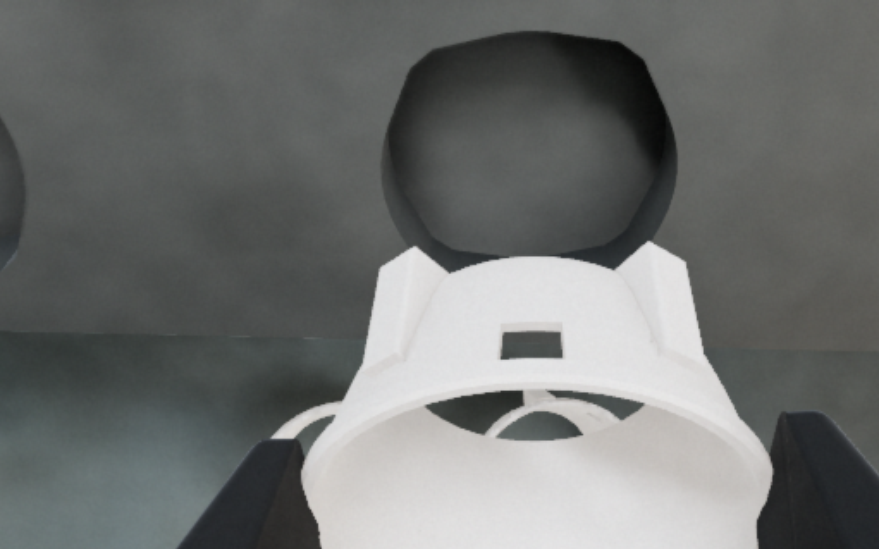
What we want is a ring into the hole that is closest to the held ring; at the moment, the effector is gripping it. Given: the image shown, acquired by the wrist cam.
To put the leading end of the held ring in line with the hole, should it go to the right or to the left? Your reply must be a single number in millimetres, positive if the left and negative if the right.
-0.4
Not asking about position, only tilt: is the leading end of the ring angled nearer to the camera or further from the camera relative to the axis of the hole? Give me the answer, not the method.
Nearer
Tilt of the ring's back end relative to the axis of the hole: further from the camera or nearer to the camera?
Further
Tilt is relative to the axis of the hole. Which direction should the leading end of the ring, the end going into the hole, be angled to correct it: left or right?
left
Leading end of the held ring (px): [533, 361]
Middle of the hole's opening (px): [528, 176]
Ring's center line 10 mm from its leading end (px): [534, 452]
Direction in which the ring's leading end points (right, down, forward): [0.03, -0.76, 0.65]
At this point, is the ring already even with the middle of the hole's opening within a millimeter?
No
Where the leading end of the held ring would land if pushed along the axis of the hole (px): [525, 178]
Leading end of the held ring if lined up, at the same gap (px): [537, 359]
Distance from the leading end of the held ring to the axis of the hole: 0.4 mm
